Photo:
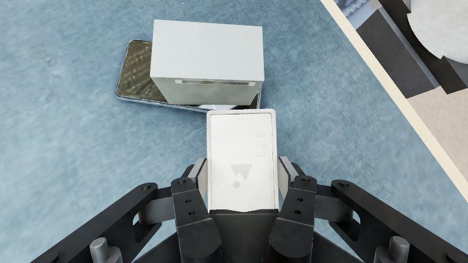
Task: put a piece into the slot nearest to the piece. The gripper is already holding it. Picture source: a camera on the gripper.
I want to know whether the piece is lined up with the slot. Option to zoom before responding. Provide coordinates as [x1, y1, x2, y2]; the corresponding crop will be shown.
[140, 40, 330, 230]
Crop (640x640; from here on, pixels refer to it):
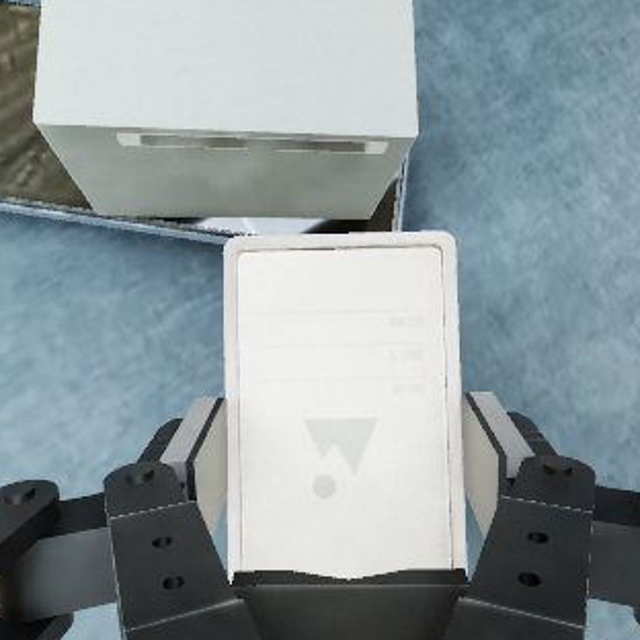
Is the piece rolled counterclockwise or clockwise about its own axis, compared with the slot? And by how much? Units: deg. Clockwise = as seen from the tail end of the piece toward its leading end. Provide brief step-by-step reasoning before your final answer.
Across its leading end, its midline runs from (227, 237) to (450, 231)
Matched to the slot, that would run from (226, 235) to (446, 234)
So it's rolled about 8° counterclockwise
Answer: 8° counterclockwise
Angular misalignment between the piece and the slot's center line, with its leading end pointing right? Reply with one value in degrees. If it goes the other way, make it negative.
-1
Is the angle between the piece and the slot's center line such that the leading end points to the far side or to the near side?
near side
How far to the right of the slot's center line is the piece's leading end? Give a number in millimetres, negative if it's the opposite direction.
20.3
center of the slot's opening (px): (255, 143)
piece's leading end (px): (338, 234)
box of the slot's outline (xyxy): [135, 134, 370, 152]
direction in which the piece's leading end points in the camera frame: [-0.02, -1.00, 0.05]
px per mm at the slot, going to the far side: 1.7
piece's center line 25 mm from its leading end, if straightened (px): (340, 337)
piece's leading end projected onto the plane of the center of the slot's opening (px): (336, 141)
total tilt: 8°
